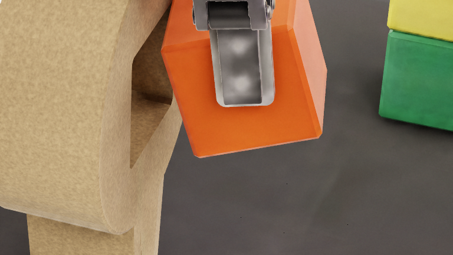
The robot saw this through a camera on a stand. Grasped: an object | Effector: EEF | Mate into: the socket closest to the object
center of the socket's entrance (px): (153, 82)
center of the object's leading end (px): (184, 72)
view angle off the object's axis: 77.0°
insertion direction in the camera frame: [-0.95, -0.21, 0.22]
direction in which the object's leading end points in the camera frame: [-0.96, 0.17, 0.21]
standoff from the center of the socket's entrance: 12 mm
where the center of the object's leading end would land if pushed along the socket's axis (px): (154, 66)

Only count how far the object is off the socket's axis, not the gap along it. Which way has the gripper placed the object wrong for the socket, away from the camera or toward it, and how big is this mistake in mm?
Toward the camera, 4 mm.

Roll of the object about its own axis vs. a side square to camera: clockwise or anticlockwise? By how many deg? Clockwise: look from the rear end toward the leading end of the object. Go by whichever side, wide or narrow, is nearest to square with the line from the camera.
29.0° anticlockwise

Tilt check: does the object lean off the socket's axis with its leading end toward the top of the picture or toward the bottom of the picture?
down

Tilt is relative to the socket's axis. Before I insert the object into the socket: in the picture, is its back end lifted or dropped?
Lifted
